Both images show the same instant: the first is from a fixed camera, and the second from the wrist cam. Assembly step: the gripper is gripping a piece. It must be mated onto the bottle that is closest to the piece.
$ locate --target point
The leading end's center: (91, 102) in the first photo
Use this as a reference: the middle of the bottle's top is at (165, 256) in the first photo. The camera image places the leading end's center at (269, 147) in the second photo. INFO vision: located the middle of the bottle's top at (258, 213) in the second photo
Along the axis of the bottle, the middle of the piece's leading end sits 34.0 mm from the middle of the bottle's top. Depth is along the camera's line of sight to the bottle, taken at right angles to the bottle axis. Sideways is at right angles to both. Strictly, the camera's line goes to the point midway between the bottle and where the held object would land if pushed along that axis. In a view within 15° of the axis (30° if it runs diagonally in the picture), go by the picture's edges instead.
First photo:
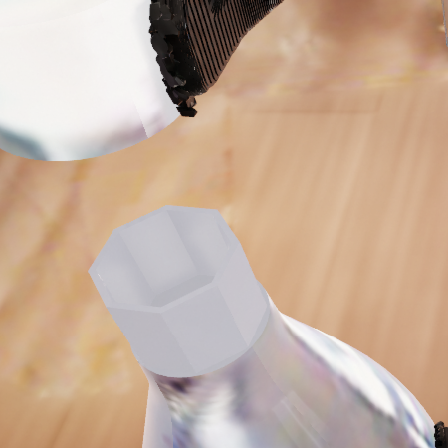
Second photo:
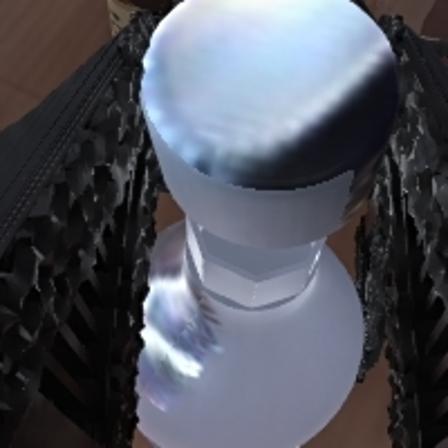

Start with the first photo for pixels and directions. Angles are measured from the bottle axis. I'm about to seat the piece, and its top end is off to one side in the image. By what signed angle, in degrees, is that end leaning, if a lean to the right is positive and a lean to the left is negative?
5°
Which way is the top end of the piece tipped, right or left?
It's tipped right.
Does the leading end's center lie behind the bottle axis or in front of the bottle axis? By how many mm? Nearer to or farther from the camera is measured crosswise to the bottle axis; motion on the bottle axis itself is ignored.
Behind, 3 mm
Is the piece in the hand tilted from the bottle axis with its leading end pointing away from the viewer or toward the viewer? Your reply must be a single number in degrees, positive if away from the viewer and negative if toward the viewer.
0
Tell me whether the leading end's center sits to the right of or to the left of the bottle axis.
Right
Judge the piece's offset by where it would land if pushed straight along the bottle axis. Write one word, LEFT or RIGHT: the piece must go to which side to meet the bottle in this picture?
LEFT
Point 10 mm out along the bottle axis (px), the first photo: (145, 219)
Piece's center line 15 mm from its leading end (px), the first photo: (57, 18)
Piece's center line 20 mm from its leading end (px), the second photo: (268, 79)
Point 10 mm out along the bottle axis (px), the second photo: (260, 193)
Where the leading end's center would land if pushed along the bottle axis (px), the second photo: (257, 228)
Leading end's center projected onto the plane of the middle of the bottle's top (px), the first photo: (165, 244)
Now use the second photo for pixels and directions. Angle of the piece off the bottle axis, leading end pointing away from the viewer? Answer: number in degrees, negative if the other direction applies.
2
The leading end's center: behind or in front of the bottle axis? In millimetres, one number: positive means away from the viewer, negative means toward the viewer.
-3
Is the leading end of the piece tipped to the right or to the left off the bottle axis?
Right
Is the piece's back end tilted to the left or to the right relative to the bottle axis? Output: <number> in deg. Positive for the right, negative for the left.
-4
